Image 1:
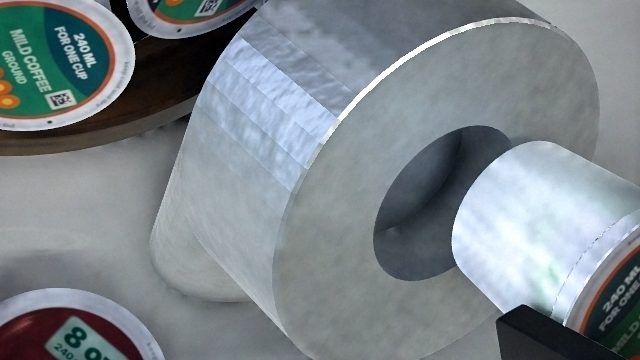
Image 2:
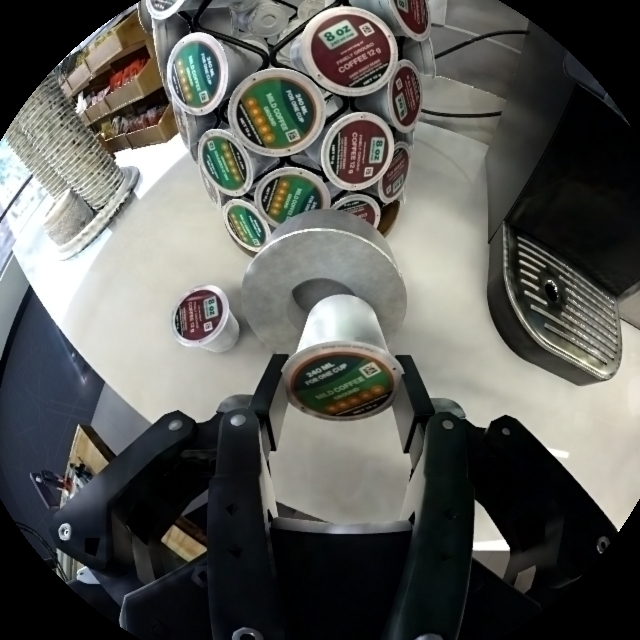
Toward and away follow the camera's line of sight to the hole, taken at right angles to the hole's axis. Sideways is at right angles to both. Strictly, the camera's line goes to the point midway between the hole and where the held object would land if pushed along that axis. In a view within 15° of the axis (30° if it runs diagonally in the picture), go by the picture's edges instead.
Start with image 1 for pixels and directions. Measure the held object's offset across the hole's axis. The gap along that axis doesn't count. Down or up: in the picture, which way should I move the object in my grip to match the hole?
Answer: down
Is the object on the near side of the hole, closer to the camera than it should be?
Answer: No
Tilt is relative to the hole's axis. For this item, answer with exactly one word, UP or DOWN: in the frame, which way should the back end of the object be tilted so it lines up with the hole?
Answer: DOWN
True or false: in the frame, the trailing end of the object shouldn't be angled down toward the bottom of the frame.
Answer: False
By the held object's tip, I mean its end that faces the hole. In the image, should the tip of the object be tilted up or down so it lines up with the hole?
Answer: up
